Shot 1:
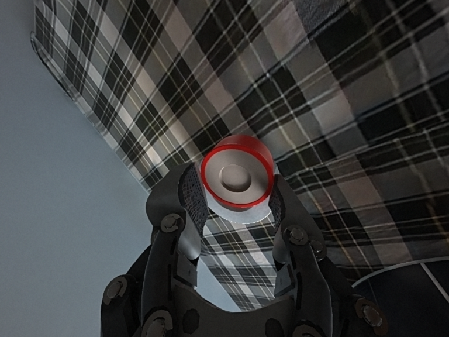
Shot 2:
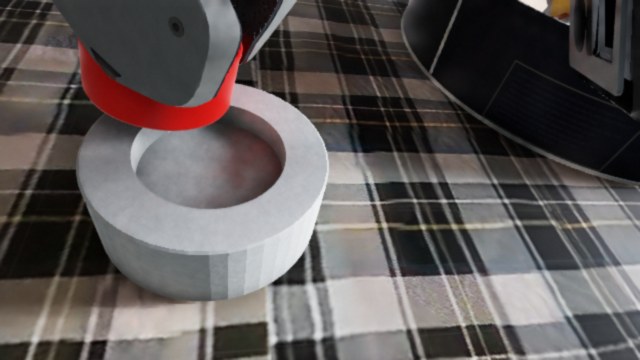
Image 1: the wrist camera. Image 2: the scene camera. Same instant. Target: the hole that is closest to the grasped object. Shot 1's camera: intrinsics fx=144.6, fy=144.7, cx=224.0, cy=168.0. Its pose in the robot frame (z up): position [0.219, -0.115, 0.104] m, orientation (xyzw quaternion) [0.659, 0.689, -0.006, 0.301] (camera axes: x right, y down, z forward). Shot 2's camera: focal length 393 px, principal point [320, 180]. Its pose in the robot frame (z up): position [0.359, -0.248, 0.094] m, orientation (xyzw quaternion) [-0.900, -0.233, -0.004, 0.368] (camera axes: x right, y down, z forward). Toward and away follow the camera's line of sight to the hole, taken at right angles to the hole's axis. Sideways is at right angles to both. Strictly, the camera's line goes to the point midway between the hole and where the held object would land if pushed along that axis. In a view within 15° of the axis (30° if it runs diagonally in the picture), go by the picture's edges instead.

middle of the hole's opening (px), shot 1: [231, 189]
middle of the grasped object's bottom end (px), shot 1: [241, 163]
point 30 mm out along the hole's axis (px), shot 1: [217, 208]
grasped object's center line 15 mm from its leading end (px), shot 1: [237, 172]
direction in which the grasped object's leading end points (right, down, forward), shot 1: [0.28, -0.48, 0.83]
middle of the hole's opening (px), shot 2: [212, 149]
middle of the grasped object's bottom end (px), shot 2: [161, 89]
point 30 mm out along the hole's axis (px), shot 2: [209, 78]
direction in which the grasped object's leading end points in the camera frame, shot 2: [-0.31, 0.70, 0.64]
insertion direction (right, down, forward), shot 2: [-0.18, 0.66, 0.73]
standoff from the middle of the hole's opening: 4.4 mm
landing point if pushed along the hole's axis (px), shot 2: [162, 99]
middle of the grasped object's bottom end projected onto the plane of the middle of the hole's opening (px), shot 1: [242, 162]
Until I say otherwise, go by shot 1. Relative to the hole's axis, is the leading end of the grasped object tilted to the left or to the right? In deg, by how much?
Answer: 10° left
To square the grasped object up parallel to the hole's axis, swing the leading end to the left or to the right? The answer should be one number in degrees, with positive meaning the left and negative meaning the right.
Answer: -10
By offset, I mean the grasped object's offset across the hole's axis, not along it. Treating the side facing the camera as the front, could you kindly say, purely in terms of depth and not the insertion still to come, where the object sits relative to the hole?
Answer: In front of it
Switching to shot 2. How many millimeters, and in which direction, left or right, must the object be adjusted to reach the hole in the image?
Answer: 15.7 mm, right
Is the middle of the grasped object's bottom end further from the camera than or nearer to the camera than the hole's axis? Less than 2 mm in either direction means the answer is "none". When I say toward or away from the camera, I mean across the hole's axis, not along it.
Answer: further
